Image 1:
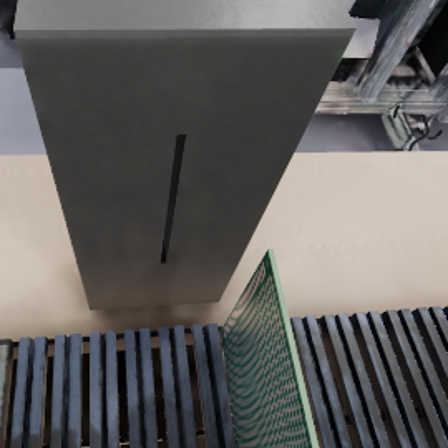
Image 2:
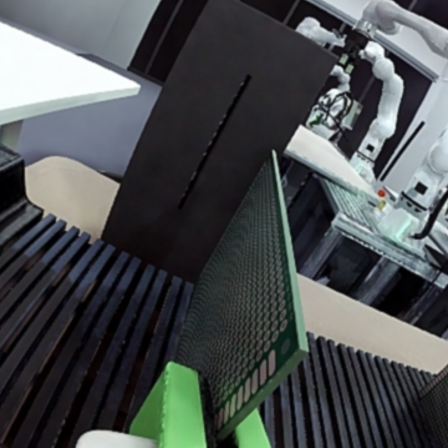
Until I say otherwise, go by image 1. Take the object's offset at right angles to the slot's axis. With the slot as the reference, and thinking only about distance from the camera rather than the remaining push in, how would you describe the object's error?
Further from the camera than the target
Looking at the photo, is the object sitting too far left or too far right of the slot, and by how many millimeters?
Too far right, 20.4 mm
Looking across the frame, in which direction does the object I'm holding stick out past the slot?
To the right.
